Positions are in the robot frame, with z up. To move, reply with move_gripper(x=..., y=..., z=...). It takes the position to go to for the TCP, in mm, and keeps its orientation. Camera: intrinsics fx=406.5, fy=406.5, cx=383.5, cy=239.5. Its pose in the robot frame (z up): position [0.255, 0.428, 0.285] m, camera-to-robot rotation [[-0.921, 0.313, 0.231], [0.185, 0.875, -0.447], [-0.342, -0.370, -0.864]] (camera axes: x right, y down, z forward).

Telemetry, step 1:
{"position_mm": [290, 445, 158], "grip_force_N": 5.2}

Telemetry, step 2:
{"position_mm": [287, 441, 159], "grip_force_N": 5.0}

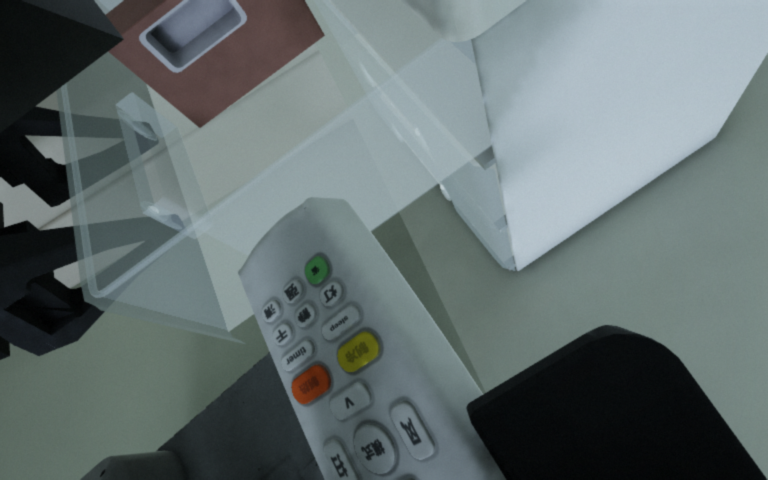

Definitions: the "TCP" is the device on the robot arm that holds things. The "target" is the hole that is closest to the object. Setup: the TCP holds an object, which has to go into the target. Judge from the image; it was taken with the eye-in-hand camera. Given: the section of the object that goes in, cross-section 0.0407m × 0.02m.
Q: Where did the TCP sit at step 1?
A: [290, 445, 158]
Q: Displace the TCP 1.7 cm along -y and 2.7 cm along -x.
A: move_gripper(x=260, y=424, z=159)
